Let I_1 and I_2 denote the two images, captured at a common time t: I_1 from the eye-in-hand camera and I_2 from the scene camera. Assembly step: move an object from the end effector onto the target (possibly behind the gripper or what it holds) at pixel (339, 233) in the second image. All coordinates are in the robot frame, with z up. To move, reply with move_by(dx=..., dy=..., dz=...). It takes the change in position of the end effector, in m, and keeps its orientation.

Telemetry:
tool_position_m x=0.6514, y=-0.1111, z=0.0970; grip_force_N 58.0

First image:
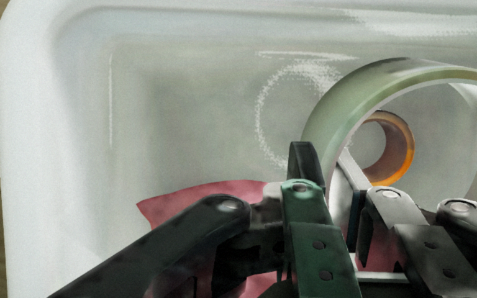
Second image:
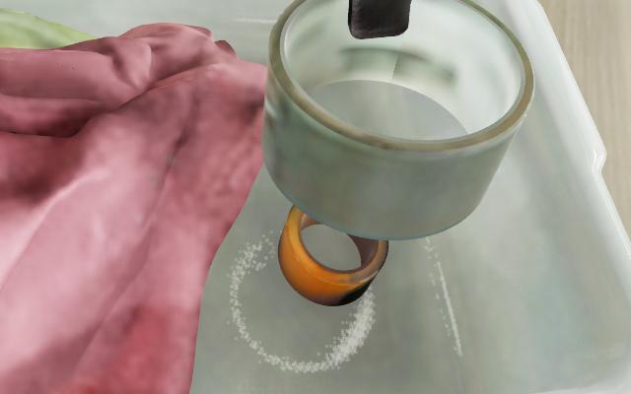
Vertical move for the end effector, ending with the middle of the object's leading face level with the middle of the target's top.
move_by(dx=0.0000, dy=0.0000, dz=-0.0463)

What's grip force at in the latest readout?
58.0 N
